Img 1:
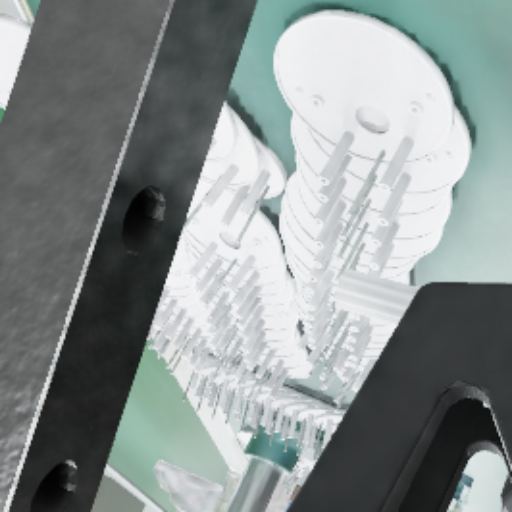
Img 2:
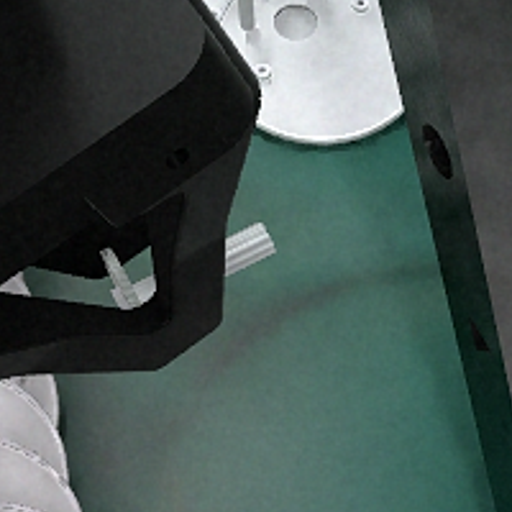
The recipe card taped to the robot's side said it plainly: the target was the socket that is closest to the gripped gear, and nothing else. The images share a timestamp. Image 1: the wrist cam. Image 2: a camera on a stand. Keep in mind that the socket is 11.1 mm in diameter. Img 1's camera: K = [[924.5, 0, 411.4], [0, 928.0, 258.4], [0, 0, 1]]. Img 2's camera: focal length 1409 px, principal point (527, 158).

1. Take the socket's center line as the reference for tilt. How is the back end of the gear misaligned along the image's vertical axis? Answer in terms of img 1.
Tilted up

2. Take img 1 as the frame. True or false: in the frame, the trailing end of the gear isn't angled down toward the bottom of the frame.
True

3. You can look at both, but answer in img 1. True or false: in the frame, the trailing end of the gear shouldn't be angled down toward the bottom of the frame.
False

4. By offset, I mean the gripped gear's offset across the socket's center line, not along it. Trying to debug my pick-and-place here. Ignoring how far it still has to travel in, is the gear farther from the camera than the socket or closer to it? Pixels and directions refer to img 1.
Closer
